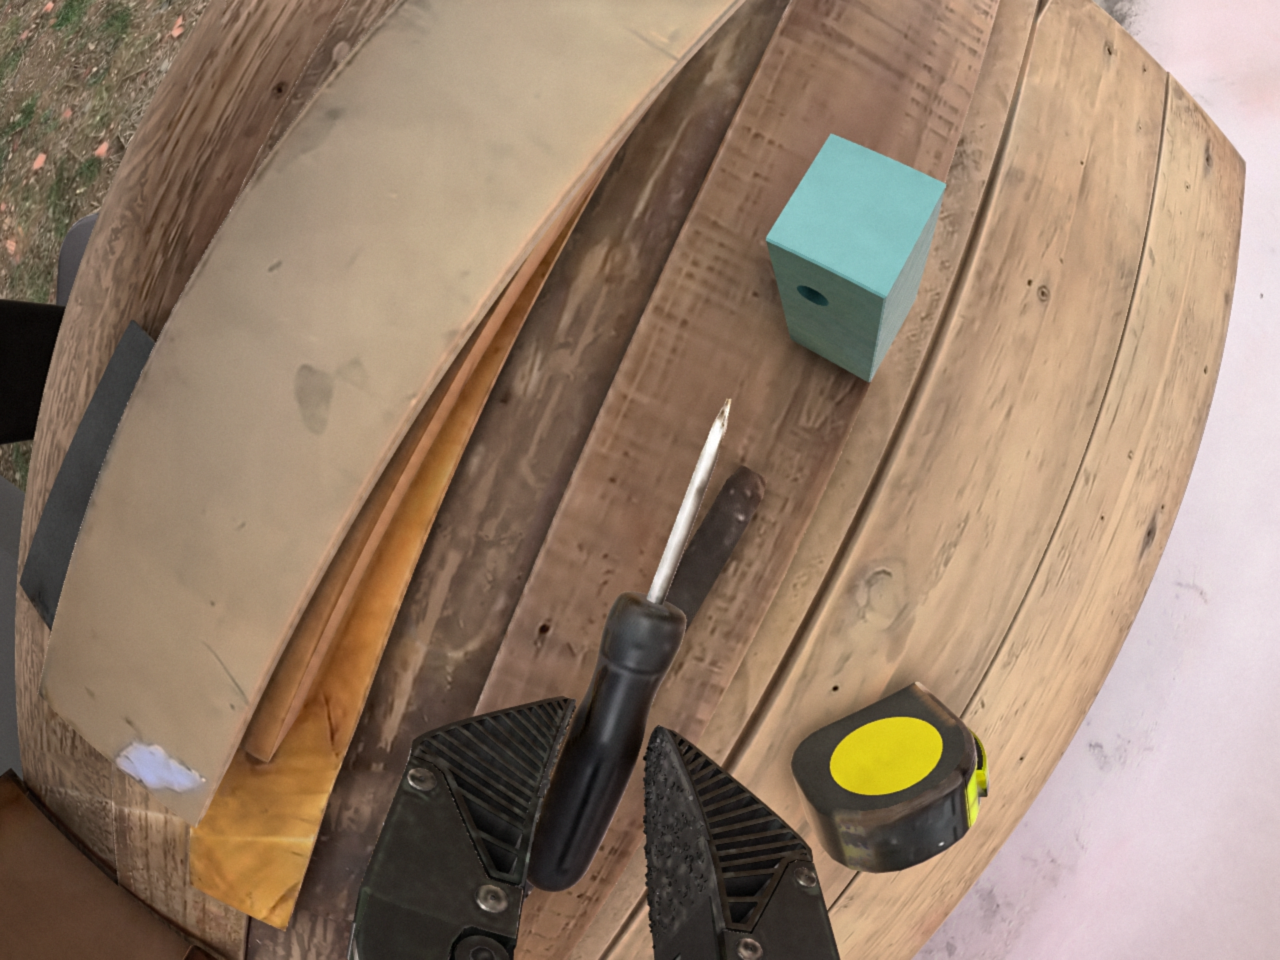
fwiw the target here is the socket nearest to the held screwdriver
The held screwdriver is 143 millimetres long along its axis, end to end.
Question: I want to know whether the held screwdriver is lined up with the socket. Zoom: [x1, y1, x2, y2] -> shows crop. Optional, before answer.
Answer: [580, 170, 950, 540]
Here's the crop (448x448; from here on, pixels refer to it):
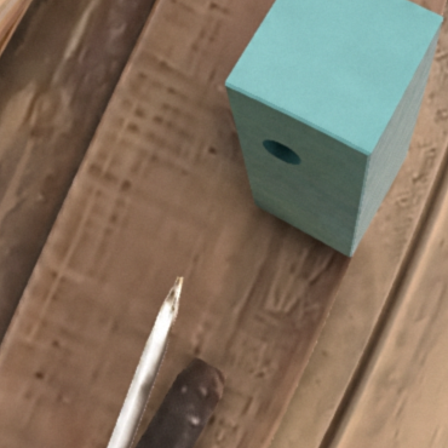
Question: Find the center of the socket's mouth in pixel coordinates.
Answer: (281, 152)
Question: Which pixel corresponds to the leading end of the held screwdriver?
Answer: (180, 277)
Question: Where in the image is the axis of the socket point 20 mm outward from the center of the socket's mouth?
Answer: (234, 231)
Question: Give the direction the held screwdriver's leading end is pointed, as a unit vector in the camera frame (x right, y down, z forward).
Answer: [0.35, -0.94, -0.01]
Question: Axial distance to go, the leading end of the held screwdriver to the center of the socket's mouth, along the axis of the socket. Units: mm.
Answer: 34 mm
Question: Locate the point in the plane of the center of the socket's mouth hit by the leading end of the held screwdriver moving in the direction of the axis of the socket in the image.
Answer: (264, 138)
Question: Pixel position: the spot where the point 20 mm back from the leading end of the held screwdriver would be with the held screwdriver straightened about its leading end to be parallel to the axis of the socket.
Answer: (128, 362)
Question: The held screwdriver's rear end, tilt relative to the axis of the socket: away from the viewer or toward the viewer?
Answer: Toward
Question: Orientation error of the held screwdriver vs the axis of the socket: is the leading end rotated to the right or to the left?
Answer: Left
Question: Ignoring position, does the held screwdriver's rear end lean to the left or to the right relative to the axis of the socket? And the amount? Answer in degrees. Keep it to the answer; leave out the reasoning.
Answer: 11.1° right
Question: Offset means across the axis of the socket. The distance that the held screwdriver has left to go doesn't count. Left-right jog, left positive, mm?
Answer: -5 mm
